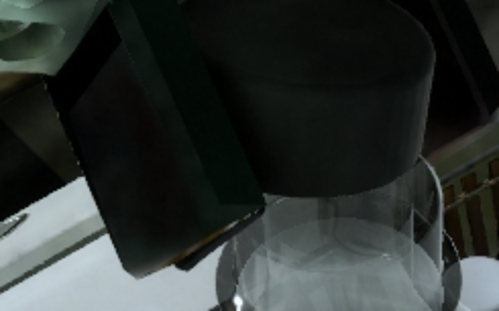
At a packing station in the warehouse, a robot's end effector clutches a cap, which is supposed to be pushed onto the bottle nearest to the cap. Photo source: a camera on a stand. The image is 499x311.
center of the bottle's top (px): (332,189)
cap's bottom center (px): (290,126)
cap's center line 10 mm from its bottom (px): (299,48)
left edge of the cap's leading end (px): (157,115)
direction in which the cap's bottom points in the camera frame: [-0.10, 0.91, 0.40]
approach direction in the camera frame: [0.08, 0.83, 0.56]
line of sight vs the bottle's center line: 47 degrees
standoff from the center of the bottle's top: 6 mm
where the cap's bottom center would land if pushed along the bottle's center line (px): (294,168)
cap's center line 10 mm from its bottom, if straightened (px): (283,57)

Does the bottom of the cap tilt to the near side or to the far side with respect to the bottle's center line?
near side

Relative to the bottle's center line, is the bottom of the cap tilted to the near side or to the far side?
near side

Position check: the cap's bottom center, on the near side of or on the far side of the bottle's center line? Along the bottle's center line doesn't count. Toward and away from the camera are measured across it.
far side

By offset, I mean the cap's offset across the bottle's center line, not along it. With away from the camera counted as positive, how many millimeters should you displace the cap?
-4 mm

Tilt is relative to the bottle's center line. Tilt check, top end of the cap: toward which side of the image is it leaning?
Right
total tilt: 15 degrees
